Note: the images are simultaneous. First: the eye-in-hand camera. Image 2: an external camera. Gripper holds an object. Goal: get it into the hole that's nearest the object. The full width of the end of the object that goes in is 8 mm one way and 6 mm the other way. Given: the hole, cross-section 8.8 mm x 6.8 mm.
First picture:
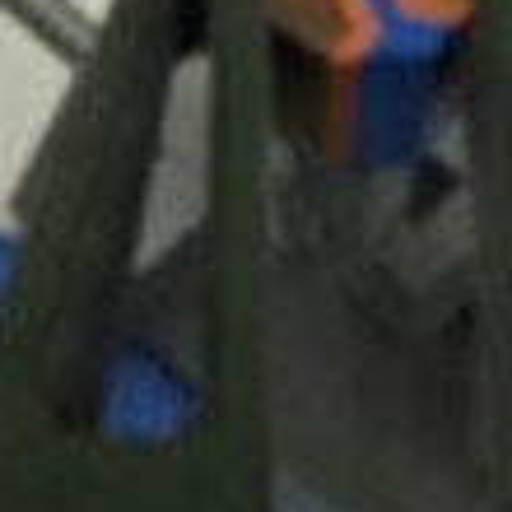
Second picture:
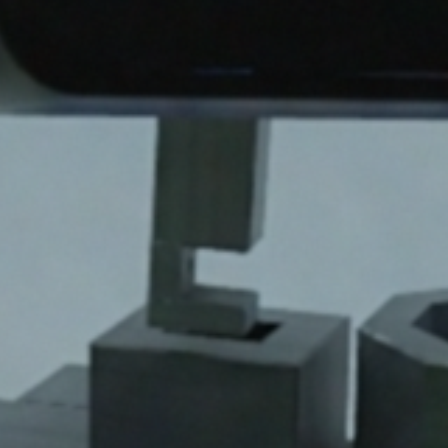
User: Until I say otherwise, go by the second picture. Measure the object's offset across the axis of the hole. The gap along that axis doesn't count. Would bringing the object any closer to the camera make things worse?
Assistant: Yes

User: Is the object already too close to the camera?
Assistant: Yes

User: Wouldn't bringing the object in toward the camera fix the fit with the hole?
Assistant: No

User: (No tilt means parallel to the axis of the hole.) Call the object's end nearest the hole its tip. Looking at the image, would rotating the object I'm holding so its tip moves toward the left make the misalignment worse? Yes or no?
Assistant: Yes

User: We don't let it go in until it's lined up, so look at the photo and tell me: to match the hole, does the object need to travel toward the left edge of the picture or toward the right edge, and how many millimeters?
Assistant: Toward the right edge, 1.7 mm

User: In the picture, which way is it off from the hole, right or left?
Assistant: left
